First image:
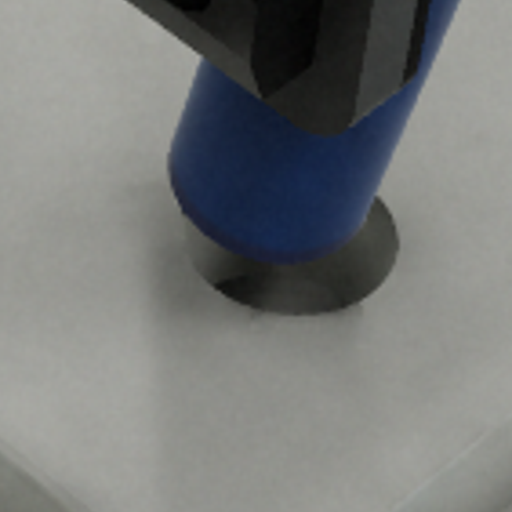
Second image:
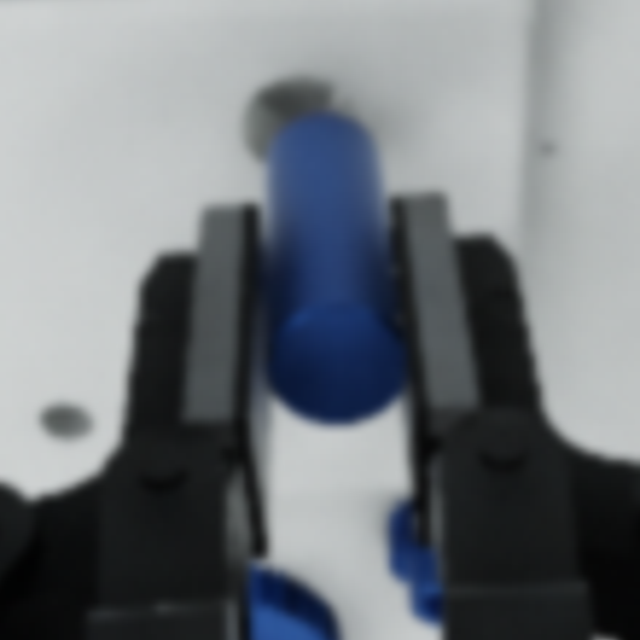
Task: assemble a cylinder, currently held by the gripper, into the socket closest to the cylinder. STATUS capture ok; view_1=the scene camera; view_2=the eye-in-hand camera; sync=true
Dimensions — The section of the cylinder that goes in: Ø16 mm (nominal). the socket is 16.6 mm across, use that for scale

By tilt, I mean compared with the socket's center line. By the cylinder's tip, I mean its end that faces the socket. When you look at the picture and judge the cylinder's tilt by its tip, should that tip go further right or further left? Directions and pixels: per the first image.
The tip should go further right.
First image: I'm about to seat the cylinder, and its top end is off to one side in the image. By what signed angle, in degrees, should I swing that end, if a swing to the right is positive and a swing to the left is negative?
-9°
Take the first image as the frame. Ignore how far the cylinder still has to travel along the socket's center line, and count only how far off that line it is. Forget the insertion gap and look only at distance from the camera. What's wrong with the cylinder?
Too close to the camera.
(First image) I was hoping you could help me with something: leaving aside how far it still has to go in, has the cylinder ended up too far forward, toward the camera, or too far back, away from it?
forward
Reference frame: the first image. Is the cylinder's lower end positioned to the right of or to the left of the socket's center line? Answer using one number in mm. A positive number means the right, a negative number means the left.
-2
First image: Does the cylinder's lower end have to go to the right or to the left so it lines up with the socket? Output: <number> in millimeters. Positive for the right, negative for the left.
+2
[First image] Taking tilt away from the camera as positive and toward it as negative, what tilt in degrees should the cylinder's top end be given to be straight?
+8°
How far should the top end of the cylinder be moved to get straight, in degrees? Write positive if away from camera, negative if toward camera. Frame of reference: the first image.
+8°
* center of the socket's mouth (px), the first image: [290, 233]
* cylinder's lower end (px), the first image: [268, 179]
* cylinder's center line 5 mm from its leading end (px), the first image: [283, 142]
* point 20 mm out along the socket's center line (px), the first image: [314, 50]
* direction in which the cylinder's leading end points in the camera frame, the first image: [-0.20, 0.58, 0.79]
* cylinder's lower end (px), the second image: [323, 163]
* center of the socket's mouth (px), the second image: [300, 127]
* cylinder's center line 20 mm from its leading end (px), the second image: [327, 234]
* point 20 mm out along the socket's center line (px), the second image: [301, 220]
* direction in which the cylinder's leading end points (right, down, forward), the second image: [-0.09, -0.52, 0.85]
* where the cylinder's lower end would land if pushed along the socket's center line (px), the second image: [322, 129]
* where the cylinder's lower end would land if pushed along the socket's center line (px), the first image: [259, 249]
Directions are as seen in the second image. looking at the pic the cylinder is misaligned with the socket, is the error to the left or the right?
to the right
